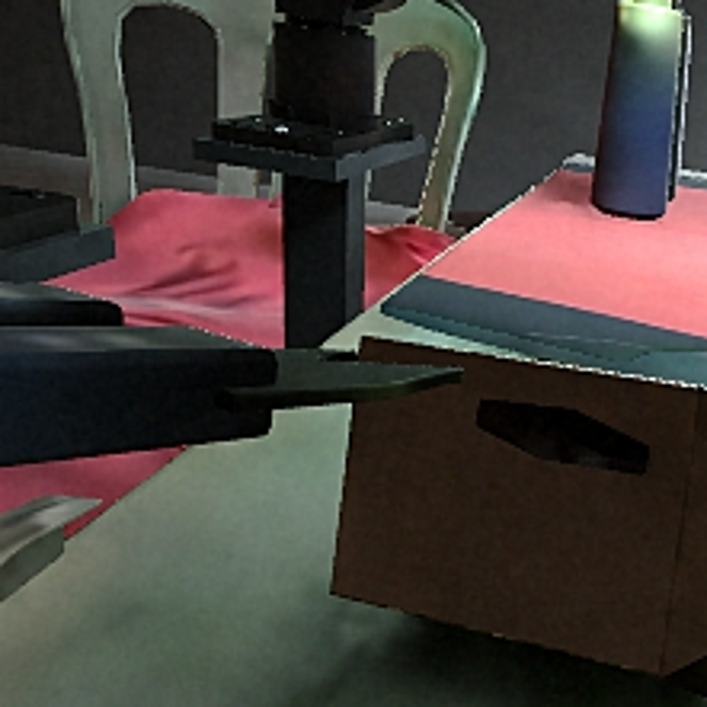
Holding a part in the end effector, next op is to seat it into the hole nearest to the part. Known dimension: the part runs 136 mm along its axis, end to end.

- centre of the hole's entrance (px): (560, 434)
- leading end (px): (409, 365)
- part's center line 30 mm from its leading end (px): (160, 377)
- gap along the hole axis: 30.4 mm
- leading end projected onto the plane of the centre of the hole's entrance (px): (554, 382)
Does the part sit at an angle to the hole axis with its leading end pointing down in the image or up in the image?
up
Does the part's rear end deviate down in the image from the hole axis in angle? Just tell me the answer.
yes
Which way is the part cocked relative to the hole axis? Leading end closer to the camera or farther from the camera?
closer
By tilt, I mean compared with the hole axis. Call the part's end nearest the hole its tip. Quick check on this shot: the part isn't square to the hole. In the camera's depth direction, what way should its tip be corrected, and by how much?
Away from the camera, 2.9°
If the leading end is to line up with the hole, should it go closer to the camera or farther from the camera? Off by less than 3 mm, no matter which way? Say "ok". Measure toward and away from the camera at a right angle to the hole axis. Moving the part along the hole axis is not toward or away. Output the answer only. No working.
ok
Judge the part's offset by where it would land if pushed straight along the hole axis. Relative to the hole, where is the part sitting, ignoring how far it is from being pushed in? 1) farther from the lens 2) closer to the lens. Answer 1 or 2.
1
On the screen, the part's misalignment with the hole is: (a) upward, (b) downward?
(a) upward
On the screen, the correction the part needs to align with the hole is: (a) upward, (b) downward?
(b) downward
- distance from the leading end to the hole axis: 7.3 mm
